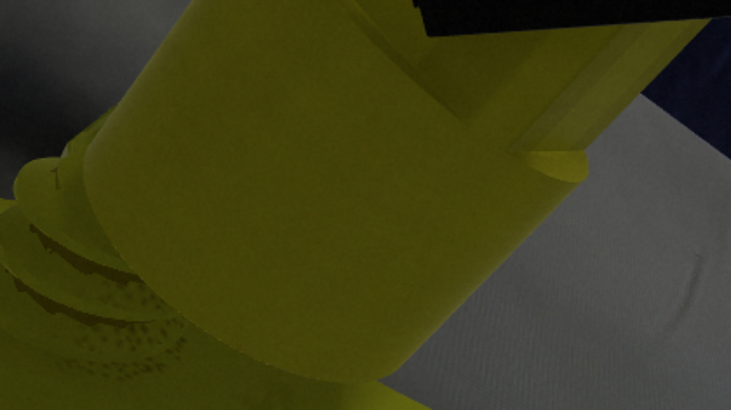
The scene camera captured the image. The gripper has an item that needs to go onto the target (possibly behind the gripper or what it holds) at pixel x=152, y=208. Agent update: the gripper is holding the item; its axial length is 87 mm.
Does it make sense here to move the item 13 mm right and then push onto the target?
No. That move goes the wrong way. Tilt the item's upper end 6° left, pivoting on its lower end. Shift the item 13 mm left. Then slide it straight on.

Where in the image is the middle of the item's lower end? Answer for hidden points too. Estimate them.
(268,252)

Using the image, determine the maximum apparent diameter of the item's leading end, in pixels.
382 px

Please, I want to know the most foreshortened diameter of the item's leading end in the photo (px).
179 px

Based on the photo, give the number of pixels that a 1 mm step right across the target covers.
10.2

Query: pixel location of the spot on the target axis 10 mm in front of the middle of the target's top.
(189,141)

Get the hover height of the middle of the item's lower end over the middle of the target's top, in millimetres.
2 mm

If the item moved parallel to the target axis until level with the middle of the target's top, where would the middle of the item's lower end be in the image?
(258,266)
